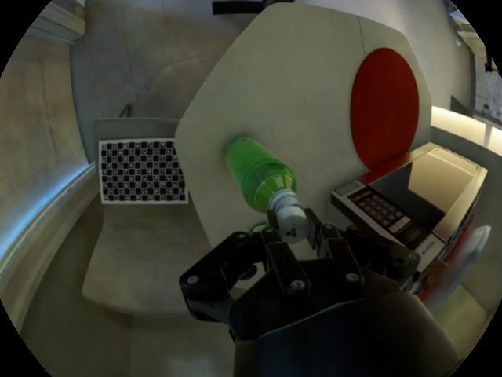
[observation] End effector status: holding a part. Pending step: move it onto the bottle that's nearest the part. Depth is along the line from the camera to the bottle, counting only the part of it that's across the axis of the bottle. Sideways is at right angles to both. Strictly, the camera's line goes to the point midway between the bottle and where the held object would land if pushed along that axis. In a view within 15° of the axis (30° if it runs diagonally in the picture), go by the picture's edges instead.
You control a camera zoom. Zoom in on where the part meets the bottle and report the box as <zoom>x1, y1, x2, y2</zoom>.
<zoom>240, 150, 340, 250</zoom>
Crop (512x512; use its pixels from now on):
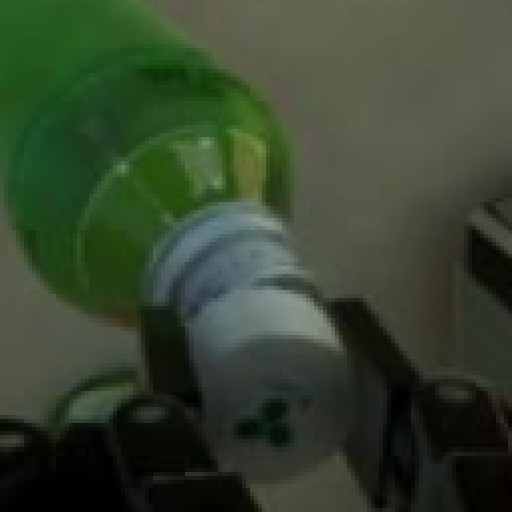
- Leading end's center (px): x=255, y=361
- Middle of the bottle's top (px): x=268, y=334
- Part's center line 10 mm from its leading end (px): x=264, y=391
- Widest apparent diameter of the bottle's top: 138 px
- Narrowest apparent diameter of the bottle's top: 97 px
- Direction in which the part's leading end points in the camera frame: [0.02, -0.34, 0.94]
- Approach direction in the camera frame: [-0.27, -0.44, 0.85]
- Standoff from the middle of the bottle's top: 5 mm
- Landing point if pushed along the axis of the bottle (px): x=243, y=346
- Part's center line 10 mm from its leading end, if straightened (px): x=280, y=395
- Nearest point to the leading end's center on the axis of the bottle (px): x=280, y=349
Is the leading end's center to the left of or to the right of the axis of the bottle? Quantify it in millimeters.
5 mm left
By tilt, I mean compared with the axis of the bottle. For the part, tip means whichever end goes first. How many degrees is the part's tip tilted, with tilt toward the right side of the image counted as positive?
9°
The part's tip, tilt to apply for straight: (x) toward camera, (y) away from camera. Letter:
x
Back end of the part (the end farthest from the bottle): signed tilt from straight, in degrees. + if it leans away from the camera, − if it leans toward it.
-16°
